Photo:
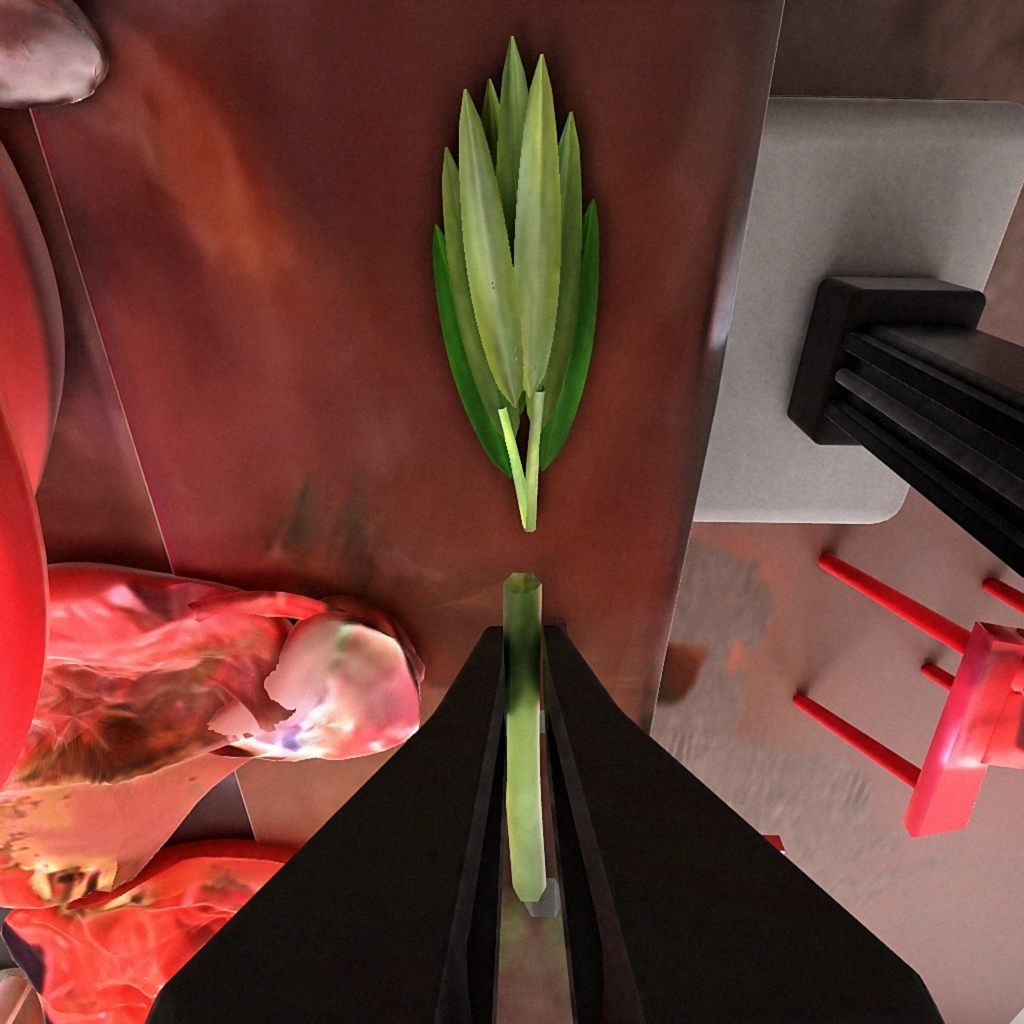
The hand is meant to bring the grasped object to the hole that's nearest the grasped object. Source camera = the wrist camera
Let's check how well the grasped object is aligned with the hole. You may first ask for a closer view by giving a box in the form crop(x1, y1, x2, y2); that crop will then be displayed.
crop(470, 810, 620, 960)
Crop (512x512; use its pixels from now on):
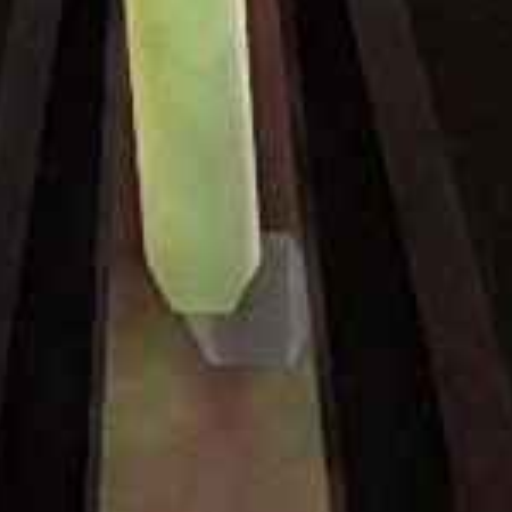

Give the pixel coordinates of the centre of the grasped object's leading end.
[203, 260]

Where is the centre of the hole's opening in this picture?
[250, 296]

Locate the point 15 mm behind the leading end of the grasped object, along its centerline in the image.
[199, 135]

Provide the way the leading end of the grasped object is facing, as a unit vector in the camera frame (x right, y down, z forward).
[0.03, 0.86, 0.51]

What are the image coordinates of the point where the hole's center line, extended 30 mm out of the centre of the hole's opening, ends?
[245, 39]

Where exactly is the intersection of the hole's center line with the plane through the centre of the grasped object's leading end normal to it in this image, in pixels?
[249, 236]

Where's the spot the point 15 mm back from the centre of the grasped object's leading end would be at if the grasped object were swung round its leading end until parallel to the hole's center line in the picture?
[198, 132]

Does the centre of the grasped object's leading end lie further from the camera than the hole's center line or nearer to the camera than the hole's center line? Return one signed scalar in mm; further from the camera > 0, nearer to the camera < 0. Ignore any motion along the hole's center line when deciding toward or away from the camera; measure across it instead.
-1.6

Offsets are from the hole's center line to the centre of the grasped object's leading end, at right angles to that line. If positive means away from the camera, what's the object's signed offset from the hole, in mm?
-1.6 mm

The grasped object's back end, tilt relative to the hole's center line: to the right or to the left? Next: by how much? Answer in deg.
0 deg

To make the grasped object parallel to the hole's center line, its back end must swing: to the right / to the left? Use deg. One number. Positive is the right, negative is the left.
0

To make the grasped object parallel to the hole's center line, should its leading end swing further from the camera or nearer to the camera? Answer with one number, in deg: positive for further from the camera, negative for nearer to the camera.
-1

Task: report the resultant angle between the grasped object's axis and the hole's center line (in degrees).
1
